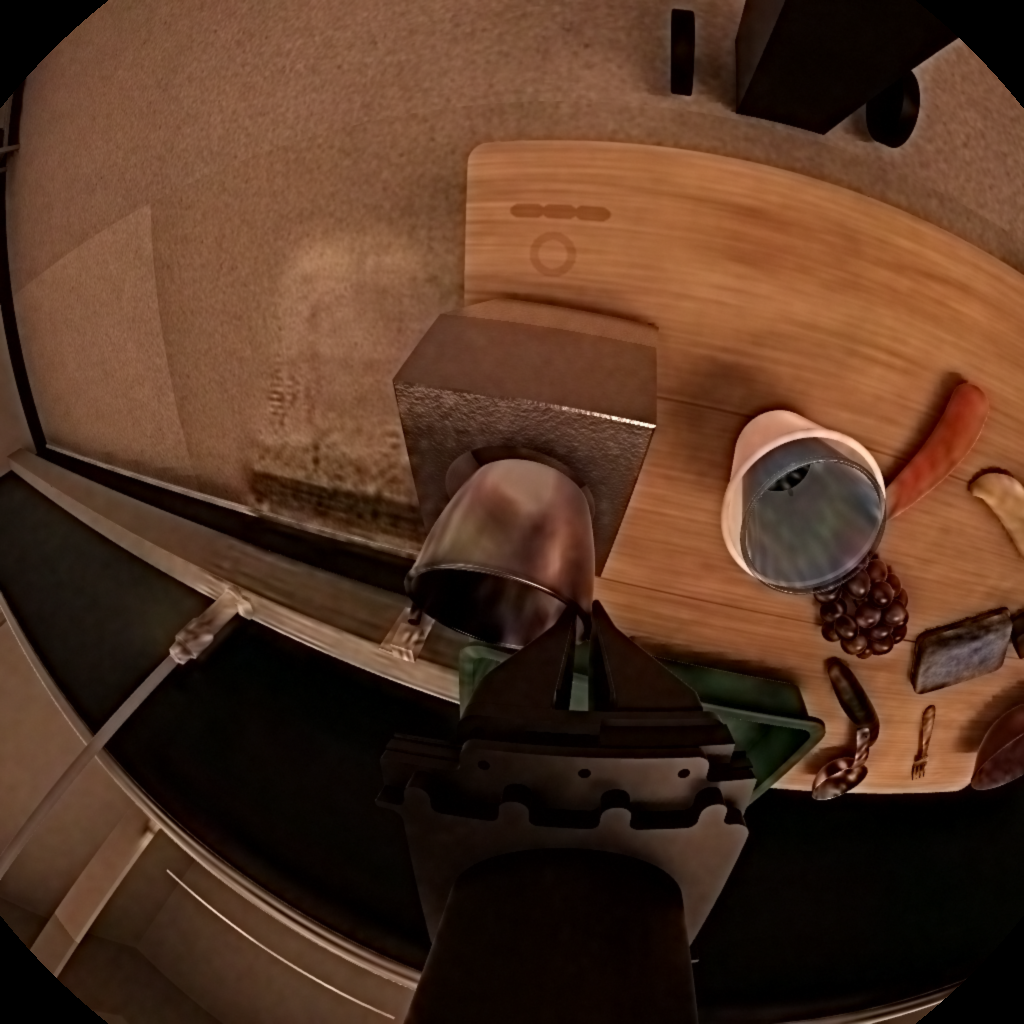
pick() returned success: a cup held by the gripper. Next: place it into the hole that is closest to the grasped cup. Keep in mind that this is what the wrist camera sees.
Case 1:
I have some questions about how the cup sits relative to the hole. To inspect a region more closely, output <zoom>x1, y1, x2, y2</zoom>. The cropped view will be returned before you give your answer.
<zoom>370, 330, 720, 680</zoom>
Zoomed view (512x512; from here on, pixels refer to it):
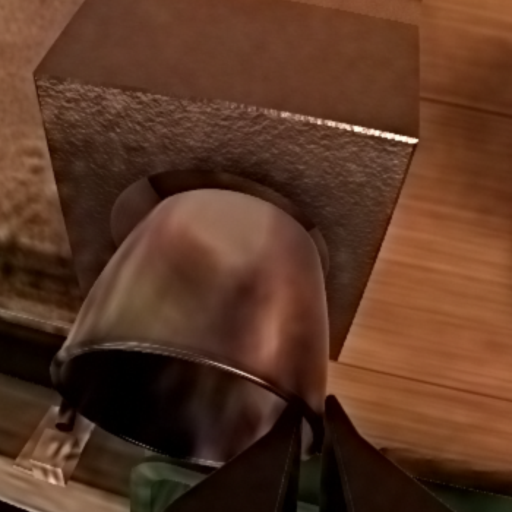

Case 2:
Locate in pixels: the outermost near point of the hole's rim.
(237, 175)

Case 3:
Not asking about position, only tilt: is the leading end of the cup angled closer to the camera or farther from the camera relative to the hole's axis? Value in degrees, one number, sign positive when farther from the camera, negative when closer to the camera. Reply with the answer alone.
-1

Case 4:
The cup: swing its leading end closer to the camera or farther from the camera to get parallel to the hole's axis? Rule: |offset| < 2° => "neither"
neither

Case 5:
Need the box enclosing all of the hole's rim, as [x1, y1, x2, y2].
[110, 169, 329, 314]

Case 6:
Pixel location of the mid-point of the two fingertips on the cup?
(314, 415)

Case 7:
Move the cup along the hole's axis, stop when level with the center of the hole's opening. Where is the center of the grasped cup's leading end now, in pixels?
(235, 232)

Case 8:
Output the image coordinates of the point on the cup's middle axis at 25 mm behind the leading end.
(212, 314)

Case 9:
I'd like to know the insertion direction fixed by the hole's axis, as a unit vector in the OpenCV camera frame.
[0.24, -0.78, 0.58]

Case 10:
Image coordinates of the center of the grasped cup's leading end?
(231, 245)

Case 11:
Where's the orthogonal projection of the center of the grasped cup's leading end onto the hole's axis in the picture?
(213, 262)

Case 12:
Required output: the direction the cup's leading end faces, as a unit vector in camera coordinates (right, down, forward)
[0.24, -0.79, 0.56]

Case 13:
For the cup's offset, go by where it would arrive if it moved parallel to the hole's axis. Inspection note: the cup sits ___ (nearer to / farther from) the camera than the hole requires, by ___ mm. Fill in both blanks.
Nearer to, 11 mm

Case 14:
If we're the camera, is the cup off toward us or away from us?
toward us

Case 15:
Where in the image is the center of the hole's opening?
(217, 250)

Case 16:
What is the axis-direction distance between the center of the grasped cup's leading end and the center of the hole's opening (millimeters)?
5

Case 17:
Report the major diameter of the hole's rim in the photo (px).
225

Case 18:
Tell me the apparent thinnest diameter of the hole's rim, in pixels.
135
